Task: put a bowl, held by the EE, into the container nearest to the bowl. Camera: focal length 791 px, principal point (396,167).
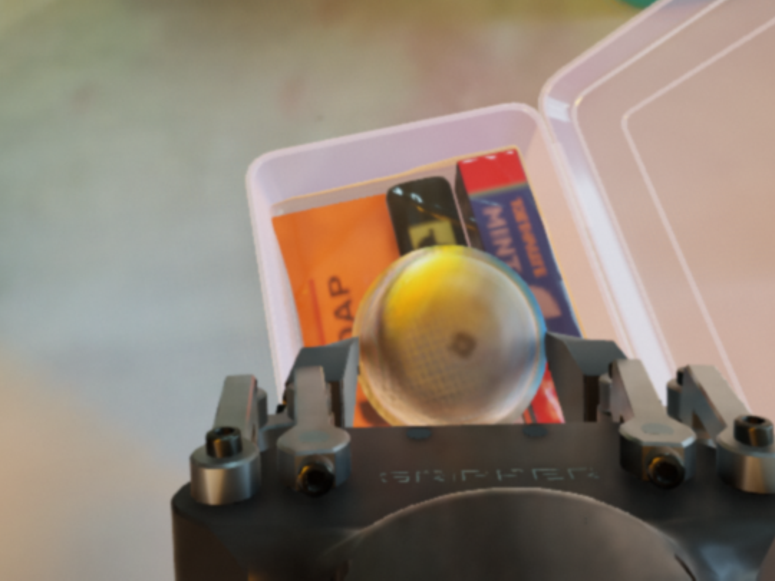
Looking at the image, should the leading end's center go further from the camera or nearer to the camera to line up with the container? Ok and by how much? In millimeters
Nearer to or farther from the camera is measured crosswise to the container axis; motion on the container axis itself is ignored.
further, 4 mm

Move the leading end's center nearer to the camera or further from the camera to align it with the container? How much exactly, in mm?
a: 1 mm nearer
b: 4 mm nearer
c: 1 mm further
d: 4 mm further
d

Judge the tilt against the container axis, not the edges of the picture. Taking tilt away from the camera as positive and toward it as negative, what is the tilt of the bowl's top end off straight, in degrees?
-17°

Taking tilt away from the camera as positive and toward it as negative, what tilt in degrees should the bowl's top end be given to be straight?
+17°

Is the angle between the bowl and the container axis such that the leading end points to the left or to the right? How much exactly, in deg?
left, 3°

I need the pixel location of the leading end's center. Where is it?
(449,342)

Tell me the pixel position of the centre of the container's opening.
(448,339)

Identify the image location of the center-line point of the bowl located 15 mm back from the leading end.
(451,343)

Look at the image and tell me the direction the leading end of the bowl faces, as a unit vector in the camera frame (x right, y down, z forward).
[0.02, 0.20, 0.98]

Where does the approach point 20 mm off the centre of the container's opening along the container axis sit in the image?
(451,318)

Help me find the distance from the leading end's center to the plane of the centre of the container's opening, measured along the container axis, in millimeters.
11 mm

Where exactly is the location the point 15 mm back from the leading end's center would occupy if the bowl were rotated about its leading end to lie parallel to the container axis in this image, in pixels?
(451,326)

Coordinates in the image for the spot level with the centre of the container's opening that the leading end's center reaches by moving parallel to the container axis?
(447,353)
